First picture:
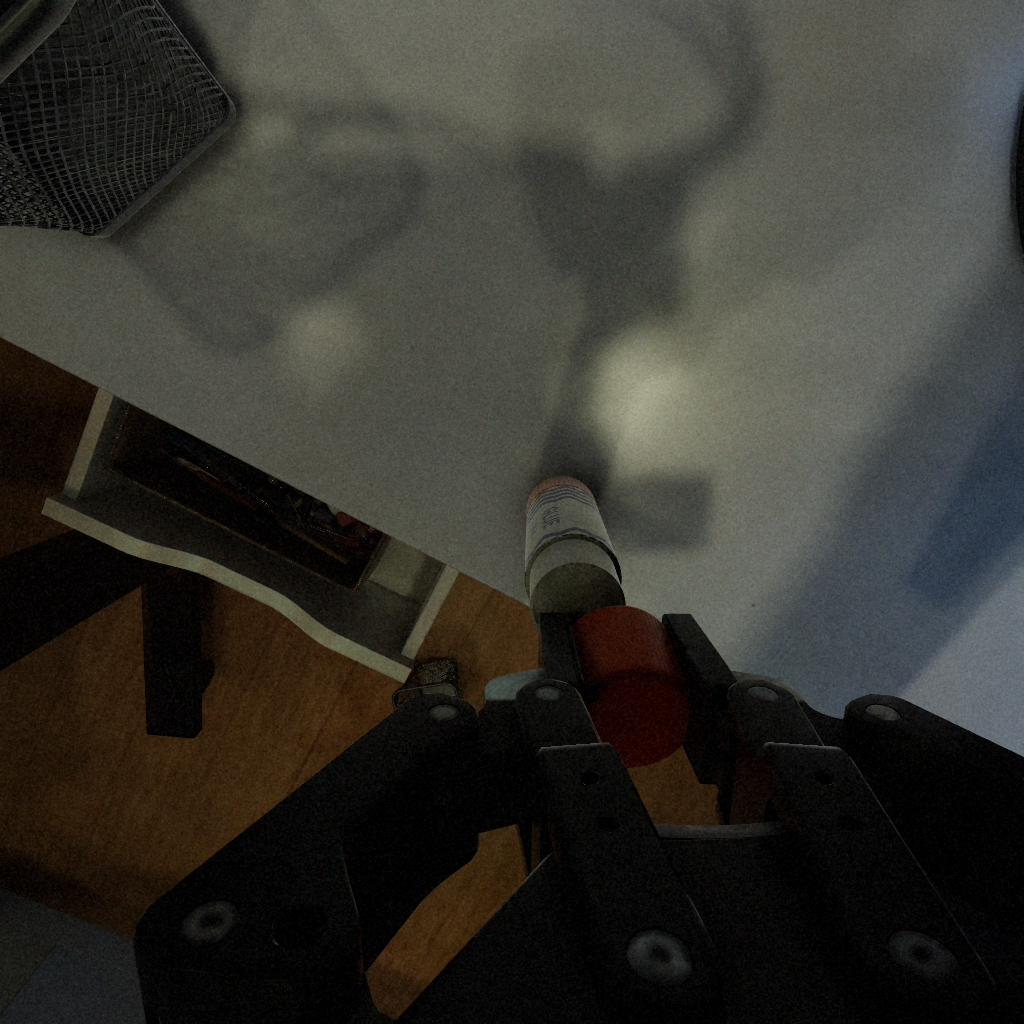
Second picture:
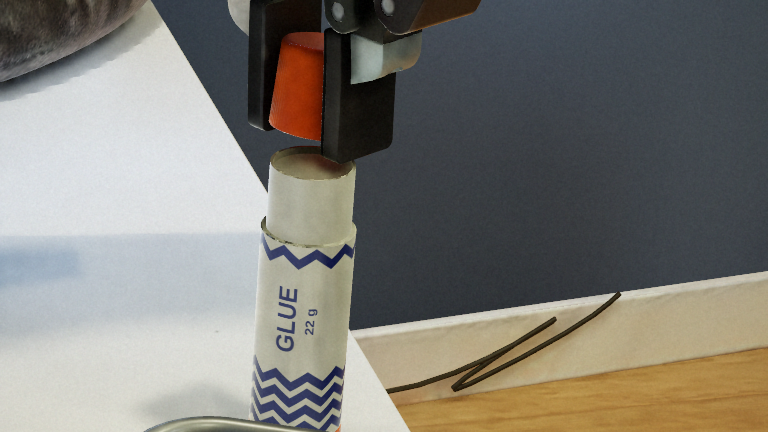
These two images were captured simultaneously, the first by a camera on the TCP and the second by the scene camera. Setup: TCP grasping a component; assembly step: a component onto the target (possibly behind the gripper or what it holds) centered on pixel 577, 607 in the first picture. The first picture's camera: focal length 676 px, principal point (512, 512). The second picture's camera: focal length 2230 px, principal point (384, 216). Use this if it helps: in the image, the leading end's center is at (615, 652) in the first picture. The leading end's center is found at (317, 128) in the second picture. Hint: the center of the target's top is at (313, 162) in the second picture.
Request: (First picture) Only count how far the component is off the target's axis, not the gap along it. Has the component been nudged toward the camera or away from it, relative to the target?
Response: Away from it
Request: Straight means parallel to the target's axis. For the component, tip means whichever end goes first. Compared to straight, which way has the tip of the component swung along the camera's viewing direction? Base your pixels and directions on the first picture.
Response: Toward the camera
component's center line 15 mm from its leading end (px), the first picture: (625, 693)
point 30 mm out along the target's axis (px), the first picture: (587, 665)
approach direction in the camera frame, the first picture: [0.03, -0.25, 0.97]
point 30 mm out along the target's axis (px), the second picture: (320, 60)
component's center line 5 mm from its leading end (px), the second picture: (319, 111)
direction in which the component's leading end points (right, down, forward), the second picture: [-0.16, 0.95, 0.27]
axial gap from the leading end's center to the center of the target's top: 5 mm
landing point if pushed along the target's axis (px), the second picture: (316, 143)
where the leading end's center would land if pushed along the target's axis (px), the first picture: (612, 644)
